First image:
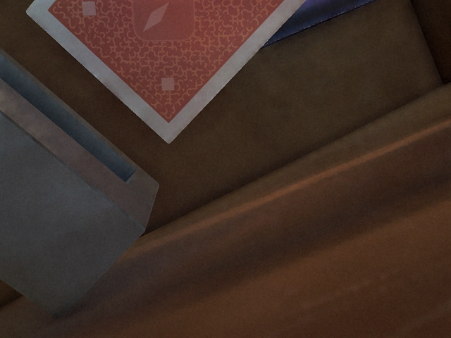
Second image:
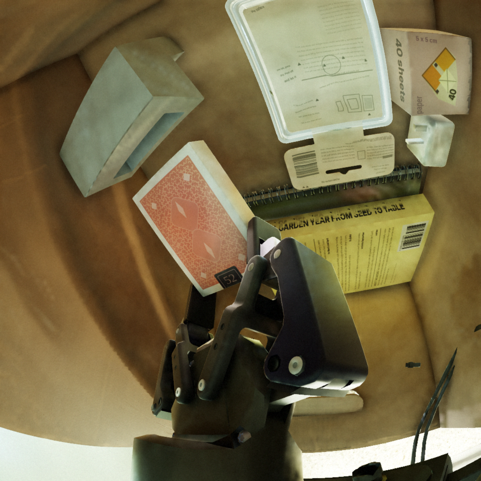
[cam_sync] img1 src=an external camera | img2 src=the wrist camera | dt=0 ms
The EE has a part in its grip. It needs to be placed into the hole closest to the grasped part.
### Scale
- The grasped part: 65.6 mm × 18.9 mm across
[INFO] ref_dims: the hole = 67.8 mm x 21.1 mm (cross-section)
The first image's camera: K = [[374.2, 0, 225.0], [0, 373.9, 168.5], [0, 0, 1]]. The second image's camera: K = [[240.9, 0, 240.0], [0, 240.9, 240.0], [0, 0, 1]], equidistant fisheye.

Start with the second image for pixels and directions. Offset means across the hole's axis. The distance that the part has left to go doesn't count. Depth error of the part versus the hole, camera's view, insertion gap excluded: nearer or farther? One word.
farther
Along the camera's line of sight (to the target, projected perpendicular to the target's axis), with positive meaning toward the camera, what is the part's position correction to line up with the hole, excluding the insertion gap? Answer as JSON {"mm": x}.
{"mm": 6.7}
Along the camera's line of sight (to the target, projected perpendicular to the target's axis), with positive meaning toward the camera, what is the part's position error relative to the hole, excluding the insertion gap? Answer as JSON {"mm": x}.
{"mm": -6.7}
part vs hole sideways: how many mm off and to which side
1.6 mm, right
